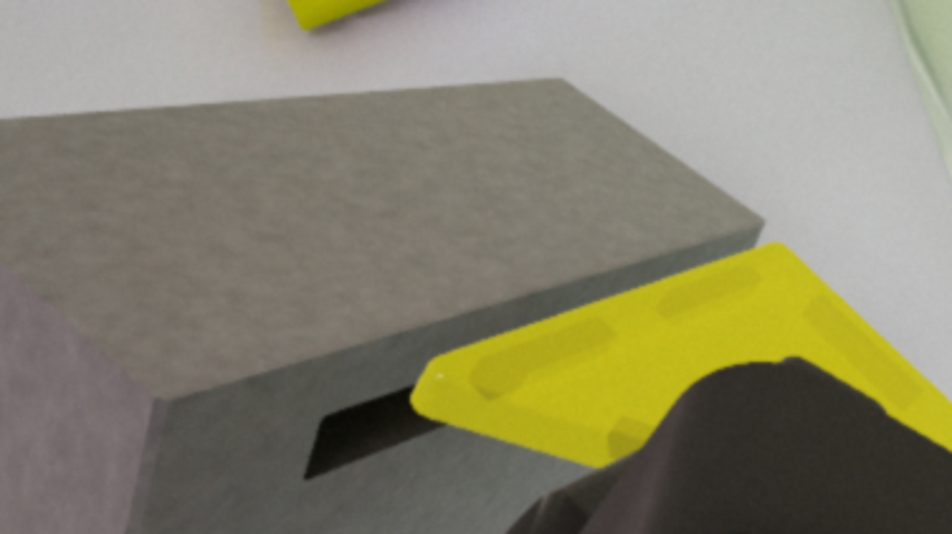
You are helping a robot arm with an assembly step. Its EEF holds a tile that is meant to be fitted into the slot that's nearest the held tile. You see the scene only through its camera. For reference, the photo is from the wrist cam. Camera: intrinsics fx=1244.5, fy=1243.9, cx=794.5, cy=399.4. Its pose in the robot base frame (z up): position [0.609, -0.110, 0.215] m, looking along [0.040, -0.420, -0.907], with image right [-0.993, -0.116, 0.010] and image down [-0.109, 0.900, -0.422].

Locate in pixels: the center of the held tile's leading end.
(627, 302)

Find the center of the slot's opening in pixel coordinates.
(535, 367)

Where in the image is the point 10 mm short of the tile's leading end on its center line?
(685, 359)

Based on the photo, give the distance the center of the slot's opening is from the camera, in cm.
17.2 cm

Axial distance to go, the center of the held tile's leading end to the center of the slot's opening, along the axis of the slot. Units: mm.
13 mm

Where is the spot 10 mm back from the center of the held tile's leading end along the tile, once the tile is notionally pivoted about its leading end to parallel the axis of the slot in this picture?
(690, 349)

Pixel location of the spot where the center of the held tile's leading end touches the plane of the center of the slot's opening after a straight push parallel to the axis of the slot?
(547, 242)

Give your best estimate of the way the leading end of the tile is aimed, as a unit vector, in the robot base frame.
[0.78, -0.61, 0.14]

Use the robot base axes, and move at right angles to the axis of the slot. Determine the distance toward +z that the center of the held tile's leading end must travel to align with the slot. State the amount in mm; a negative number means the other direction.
-22

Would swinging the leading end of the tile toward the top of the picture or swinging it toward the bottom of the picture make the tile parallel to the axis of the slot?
down

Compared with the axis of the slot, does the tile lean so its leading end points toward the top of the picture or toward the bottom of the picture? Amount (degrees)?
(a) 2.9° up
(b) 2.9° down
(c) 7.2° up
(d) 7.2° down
c

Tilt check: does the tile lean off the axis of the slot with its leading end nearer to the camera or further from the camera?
nearer

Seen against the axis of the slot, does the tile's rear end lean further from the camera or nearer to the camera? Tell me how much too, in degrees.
further, 6.0°

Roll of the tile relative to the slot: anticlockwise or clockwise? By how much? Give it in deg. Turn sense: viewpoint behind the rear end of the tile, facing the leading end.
clockwise, 0.6°

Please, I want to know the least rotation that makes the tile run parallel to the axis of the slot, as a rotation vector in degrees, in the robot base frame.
[4, 7, 5]

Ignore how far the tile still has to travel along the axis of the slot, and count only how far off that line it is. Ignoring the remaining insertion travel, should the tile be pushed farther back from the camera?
Yes.

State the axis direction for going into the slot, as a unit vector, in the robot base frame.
[0.84, -0.54, 0.00]
